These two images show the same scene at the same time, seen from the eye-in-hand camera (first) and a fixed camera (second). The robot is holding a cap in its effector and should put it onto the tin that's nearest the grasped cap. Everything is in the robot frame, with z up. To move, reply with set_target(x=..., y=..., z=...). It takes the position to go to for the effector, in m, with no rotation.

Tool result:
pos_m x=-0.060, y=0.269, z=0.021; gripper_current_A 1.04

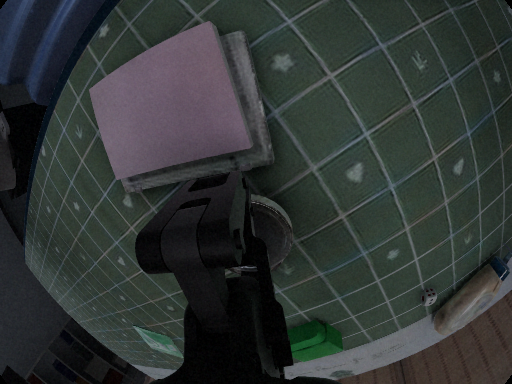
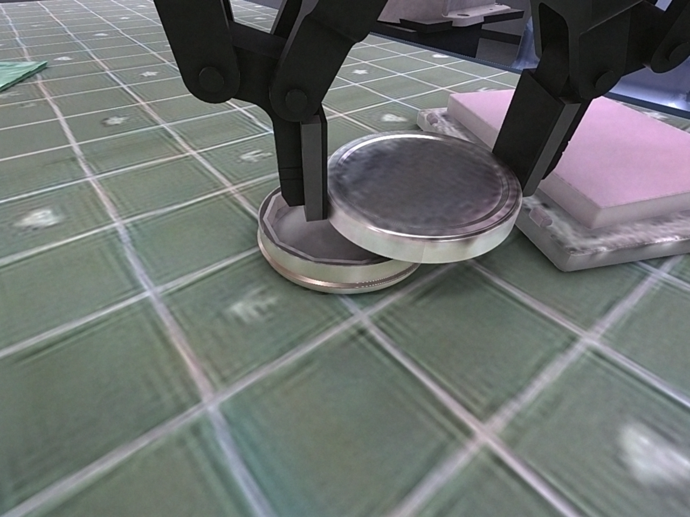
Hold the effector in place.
set_target(x=-0.060, y=0.269, z=0.021)

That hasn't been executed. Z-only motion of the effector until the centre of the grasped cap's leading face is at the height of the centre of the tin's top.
set_target(x=-0.060, y=0.269, z=0.013)
